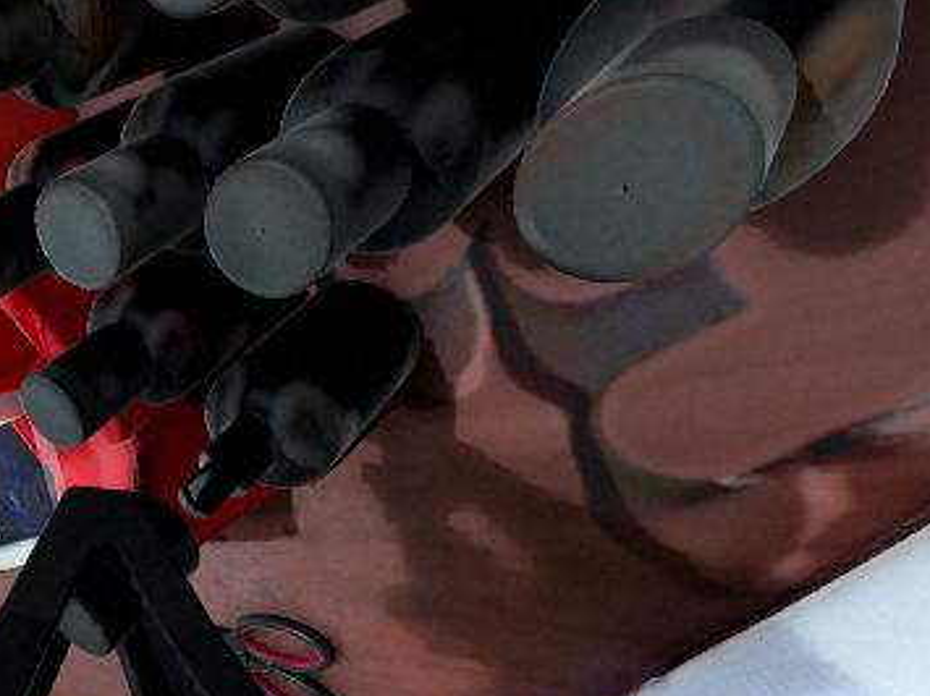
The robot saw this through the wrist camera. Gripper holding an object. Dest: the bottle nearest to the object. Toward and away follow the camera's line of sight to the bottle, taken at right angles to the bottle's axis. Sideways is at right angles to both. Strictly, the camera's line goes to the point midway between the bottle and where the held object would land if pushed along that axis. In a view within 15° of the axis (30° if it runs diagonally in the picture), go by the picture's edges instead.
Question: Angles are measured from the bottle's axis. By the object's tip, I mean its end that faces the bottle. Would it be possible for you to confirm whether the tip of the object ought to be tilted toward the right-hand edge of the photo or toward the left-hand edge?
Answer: It ought to be tilted toward the left-hand edge.
